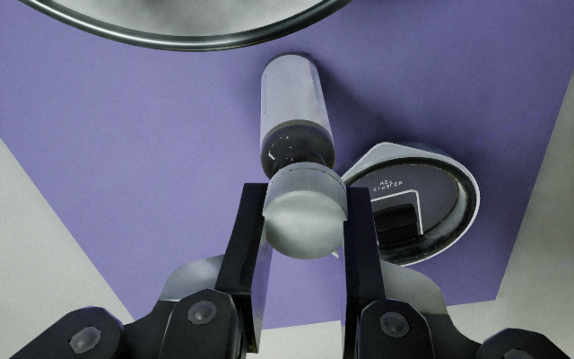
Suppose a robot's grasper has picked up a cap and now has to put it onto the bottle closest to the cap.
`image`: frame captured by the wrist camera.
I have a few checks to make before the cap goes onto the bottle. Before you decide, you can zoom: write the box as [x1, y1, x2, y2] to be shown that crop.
[210, 80, 380, 250]
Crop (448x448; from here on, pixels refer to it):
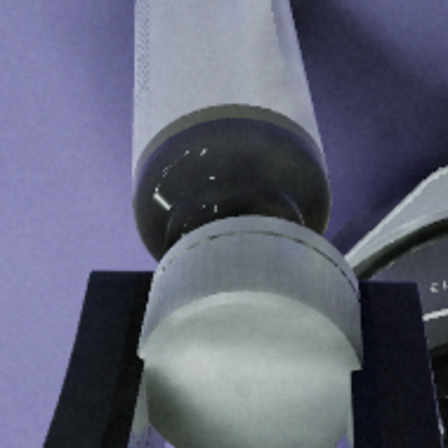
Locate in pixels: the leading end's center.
(254, 307)
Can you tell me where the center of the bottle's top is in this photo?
(238, 261)
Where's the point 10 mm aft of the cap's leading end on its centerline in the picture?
(250, 365)
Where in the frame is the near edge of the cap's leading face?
(246, 213)
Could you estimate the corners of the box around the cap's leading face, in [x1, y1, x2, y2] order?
[148, 213, 360, 391]
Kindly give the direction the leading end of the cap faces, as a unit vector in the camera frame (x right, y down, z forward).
[0.08, -0.51, 0.86]
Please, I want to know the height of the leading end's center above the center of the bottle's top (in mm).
12.7
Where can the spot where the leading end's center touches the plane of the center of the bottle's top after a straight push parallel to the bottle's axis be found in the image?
(245, 230)
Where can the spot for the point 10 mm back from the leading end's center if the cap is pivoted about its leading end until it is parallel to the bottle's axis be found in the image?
(263, 378)
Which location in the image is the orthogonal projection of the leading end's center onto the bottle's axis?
(246, 338)
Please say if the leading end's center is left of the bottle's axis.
no
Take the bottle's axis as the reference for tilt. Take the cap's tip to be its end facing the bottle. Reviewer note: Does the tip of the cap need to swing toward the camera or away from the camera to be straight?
The tip needs to swing 10° toward the camera.
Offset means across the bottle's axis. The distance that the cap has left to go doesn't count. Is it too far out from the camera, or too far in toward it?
Too far in toward the camera, 4.3 mm.
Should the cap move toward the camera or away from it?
away
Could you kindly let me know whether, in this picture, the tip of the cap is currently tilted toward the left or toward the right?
The tip is tilted toward the right.
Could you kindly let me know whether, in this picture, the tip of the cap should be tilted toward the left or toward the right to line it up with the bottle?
The tip should be tilted toward the left.
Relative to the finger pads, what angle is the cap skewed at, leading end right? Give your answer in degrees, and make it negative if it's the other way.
0
